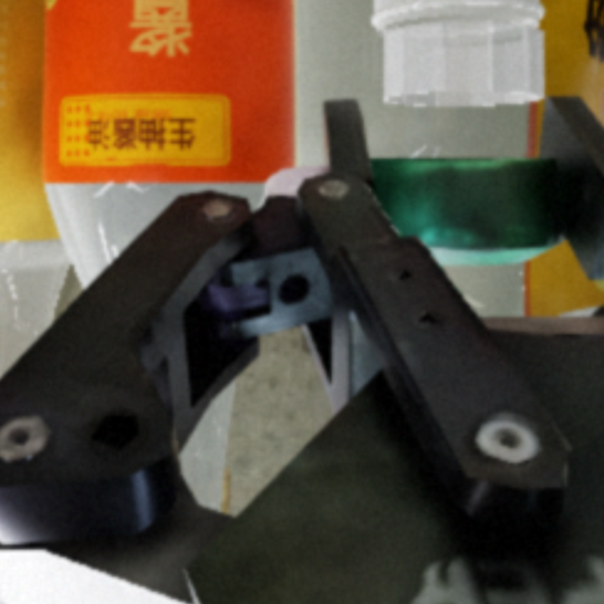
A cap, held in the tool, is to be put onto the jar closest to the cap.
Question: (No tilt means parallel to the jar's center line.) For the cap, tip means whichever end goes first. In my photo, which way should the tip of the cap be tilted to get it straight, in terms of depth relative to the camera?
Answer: Away from the camera
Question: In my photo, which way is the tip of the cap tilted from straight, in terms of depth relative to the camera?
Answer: Toward the camera
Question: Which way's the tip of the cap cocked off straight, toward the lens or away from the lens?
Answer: Toward
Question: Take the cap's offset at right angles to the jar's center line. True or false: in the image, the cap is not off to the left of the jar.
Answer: False
